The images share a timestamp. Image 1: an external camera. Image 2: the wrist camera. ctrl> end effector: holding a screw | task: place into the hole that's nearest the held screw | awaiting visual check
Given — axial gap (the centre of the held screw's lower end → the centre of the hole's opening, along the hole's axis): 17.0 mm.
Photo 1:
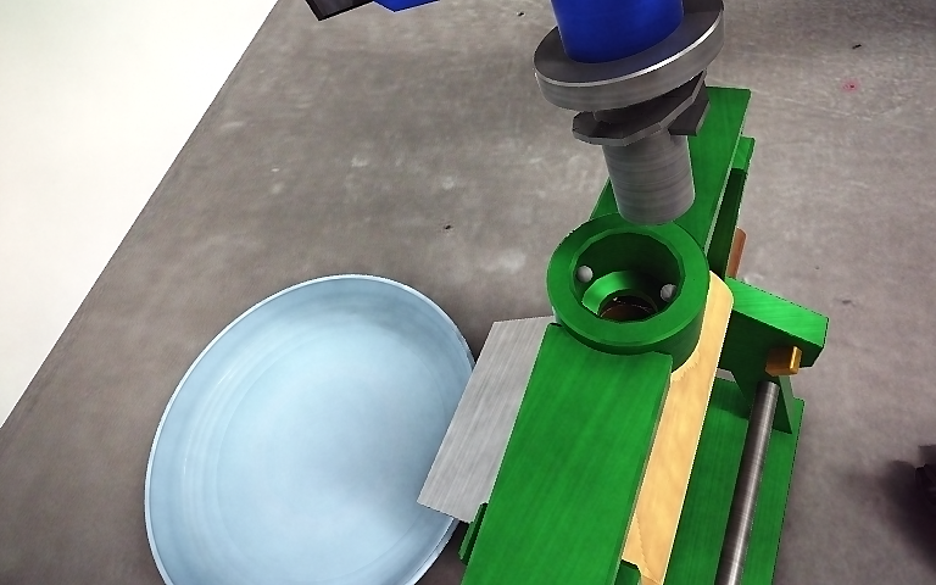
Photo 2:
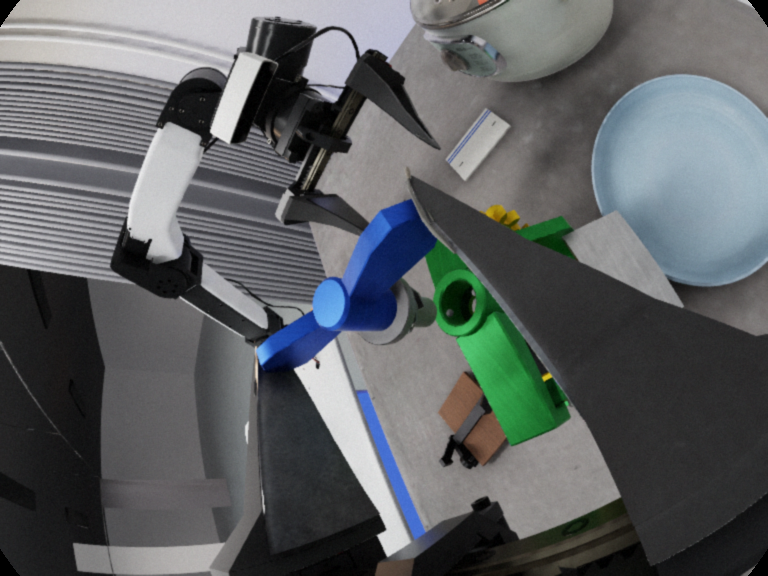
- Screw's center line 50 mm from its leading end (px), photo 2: [334, 304]
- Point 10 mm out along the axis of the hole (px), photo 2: [441, 300]
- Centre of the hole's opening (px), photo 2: [456, 302]
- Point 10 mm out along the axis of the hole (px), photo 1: [623, 243]
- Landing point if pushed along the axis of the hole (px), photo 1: [655, 262]
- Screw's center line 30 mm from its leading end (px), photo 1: [622, 33]
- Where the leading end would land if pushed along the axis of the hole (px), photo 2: [452, 315]
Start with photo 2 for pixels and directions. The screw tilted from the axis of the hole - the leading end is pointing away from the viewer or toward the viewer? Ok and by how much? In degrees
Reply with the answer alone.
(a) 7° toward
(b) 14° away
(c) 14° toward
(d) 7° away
b
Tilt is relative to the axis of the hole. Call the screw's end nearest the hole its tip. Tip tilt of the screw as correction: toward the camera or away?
As correction, the tip should be tilted 14° toward the camera.
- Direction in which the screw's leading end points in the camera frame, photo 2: [0.61, 0.11, 0.78]
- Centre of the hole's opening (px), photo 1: [625, 273]
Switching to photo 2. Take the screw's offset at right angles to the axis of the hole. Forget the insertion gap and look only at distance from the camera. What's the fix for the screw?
Move it toward the camera.
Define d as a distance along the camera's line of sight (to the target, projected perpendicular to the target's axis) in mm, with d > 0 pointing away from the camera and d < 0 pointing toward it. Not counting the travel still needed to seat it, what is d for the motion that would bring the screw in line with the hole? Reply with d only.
-1.5
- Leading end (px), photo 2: [425, 312]
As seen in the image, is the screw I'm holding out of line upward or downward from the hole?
downward
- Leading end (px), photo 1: [656, 207]
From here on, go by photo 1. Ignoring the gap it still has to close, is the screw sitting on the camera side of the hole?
No
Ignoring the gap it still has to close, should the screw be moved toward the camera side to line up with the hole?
Yes
